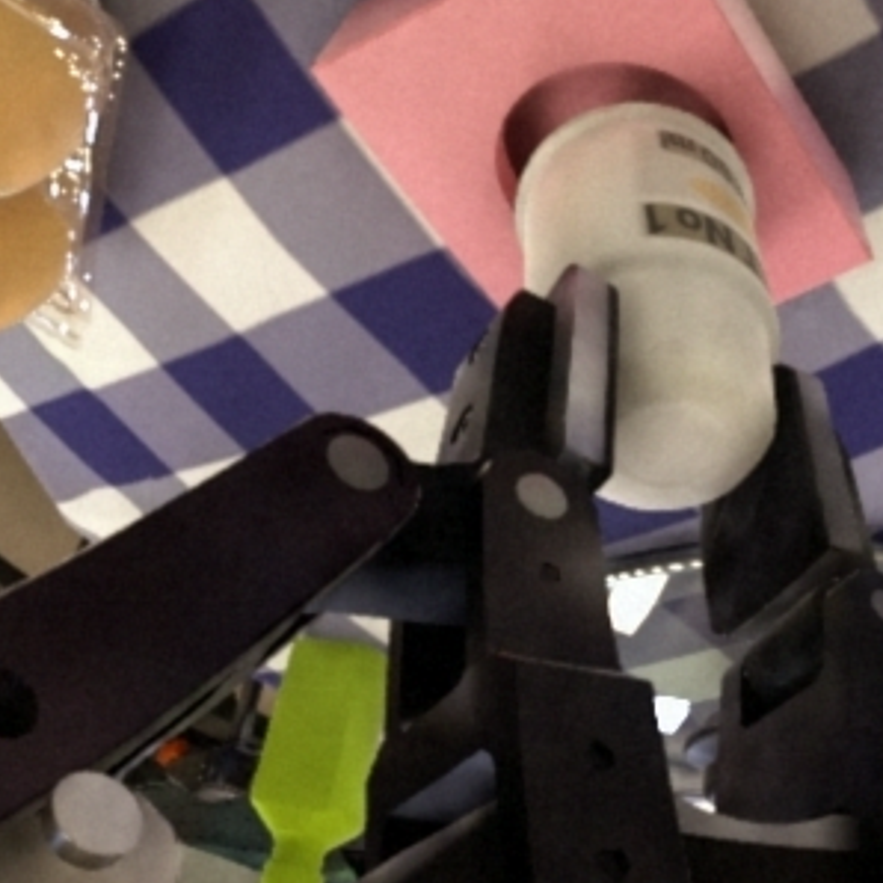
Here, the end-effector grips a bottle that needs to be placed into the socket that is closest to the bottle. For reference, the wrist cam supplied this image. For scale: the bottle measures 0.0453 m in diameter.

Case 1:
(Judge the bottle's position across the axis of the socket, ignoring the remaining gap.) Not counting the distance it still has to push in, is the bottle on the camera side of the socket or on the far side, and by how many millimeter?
On the far side, 5.6 mm.
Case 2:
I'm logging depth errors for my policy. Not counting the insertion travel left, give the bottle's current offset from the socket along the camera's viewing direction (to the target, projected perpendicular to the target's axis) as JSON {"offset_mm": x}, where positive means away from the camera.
{"offset_mm": 5.6}
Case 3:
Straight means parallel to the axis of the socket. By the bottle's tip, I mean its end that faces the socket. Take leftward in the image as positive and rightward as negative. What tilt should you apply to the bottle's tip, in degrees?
-4°
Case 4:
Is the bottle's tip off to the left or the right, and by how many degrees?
The left, 4°
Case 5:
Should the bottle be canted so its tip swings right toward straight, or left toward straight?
Right
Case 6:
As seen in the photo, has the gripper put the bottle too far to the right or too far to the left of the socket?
It has put it too far to the right.
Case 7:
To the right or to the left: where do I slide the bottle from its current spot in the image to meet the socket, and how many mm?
To the left, 4.4 mm
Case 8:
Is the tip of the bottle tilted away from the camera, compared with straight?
Yes
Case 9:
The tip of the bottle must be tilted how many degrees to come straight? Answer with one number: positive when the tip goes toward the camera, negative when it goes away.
+11°
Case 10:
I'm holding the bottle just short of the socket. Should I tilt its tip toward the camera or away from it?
Toward the camera.
